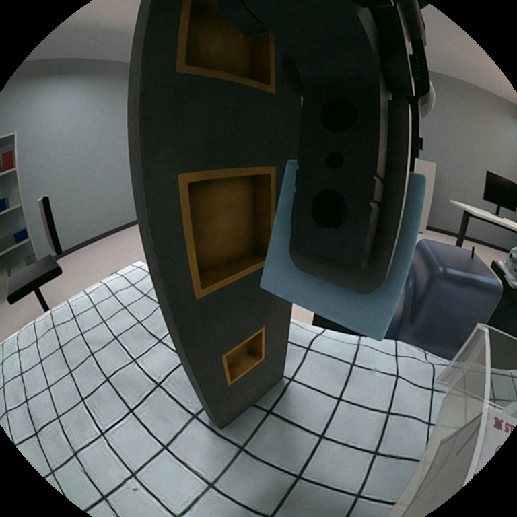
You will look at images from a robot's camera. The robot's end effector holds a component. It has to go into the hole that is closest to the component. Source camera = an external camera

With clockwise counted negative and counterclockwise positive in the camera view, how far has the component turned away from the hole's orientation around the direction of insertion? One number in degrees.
-20°

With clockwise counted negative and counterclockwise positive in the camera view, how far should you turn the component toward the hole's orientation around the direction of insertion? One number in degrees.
+20°

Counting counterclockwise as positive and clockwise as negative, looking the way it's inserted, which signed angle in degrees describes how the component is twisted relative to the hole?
-20°

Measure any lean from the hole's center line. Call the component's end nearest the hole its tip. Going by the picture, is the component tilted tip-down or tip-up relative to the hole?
tip-down

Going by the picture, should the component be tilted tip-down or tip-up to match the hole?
tip-up

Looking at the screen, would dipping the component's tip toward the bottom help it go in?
No

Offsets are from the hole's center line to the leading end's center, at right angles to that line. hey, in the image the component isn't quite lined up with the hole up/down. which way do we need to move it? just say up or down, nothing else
down

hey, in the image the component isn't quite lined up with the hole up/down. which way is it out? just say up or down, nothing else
up

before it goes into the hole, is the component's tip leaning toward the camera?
yes

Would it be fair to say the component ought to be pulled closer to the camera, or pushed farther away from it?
pulled
